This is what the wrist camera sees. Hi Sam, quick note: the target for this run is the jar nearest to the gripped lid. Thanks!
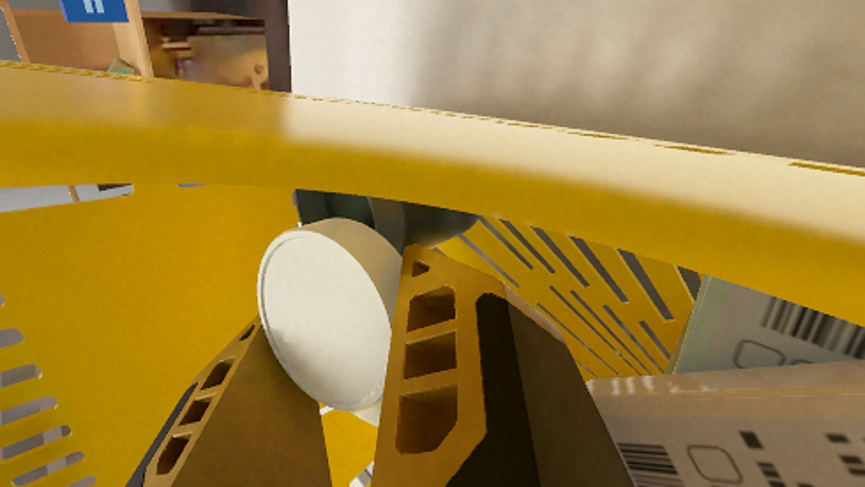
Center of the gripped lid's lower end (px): (349, 302)
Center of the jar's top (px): (331, 215)
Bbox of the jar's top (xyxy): [294, 145, 379, 281]
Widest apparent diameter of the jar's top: 142 px
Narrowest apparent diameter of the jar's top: 74 px
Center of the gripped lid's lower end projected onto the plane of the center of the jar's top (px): (370, 291)
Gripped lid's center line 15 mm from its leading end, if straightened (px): (308, 324)
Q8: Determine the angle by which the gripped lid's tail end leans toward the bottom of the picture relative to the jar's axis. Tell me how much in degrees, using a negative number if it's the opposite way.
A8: -1
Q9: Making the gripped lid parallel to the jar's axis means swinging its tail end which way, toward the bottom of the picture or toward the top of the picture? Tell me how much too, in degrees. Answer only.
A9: Down, 1 deg
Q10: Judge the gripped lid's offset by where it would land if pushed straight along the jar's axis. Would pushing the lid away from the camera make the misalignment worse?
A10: No
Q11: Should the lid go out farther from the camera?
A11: Yes
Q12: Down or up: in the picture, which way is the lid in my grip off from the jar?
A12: down
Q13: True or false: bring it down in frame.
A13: False
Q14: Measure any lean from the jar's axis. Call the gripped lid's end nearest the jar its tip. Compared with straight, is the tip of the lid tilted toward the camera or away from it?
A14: The tip is tilted 15° away from the camera.
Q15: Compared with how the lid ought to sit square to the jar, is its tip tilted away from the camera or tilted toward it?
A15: Away from the camera
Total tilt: 15 deg
